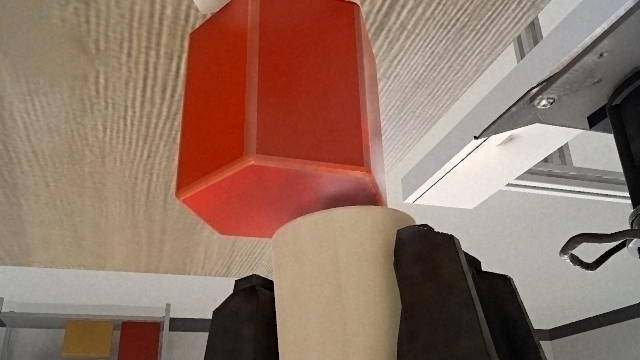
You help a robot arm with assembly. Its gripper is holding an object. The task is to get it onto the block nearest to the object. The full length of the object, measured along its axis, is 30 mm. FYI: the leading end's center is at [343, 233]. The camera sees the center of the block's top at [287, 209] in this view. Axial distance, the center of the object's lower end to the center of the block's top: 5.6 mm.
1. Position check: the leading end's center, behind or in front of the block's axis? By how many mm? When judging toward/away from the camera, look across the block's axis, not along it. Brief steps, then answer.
Leading end at [343, 233], block at [287, 209]
Gap along the axis ≈ 5.6 mm
Pushed straight on, it lands at [342, 206]
Its miss has a component of 1.0 px toward the viewer
Scale that way ≈ 1.88 px/mm
Offset = 1.0 / 1.88 = 0.5 mm
=> In front, 0.5 mm
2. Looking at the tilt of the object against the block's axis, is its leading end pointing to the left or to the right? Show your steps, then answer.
Leading end at [343, 233]
20 mm back along its center line: [357, 337]
If it were straight, that would be at [348, 338]
The difference has a component of 8.6 px to the right
At about 5.53 px/mm, that's 8.6 / 5.53 = 1.6 mm
Its back end leans asin(1.6 / 20) = 5° that way, so its leading end points to the left
=> Left
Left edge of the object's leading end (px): [270, 240]
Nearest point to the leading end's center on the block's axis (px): [287, 235]
